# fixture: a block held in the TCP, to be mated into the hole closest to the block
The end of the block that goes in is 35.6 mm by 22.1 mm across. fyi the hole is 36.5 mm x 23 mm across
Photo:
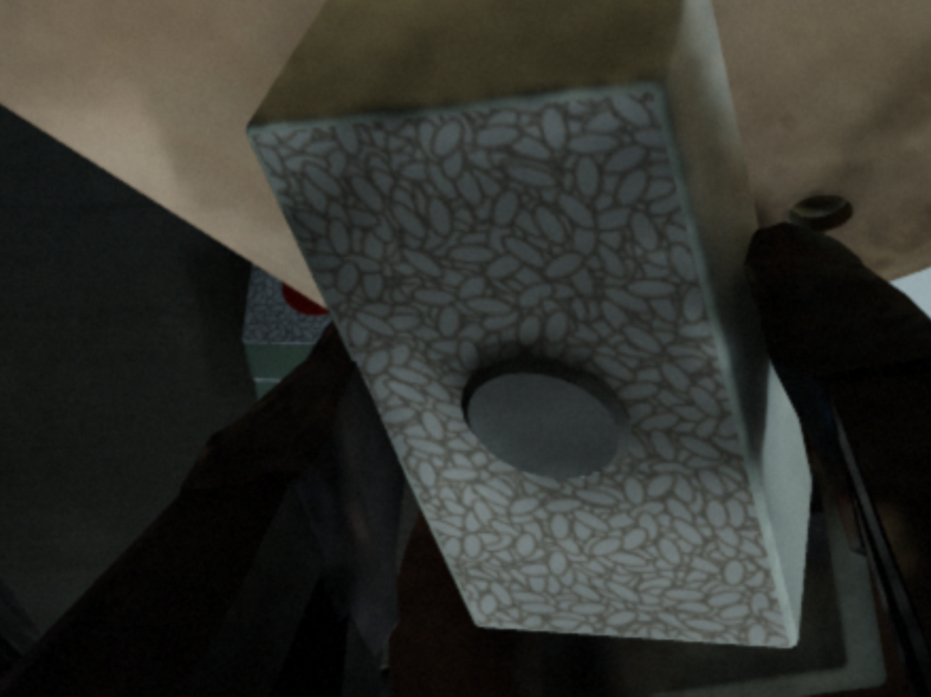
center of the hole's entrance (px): [678, 589]
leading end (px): [644, 555]
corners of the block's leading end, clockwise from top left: [518, 475], [813, 481], [799, 651], [473, 629]
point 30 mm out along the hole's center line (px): [566, 489]
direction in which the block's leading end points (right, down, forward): [0.31, 0.78, 0.55]
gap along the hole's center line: 10 mm
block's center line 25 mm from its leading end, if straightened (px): [544, 465]
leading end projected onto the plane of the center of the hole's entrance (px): [680, 587]

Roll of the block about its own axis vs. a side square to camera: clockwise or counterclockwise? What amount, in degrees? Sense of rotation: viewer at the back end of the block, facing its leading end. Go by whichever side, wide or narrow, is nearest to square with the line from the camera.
24 degrees clockwise

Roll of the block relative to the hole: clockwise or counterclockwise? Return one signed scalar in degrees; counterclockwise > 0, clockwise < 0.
-8

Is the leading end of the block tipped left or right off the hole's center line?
left

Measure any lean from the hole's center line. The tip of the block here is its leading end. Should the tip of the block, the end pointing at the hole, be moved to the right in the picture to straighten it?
Yes

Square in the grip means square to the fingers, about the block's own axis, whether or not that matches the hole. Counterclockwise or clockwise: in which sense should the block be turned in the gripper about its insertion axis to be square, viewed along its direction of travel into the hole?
Counterclockwise

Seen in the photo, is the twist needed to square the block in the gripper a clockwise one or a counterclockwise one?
It's a counterclockwise twist.

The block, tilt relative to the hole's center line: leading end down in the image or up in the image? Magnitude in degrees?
15 degrees down
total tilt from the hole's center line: 20 degrees
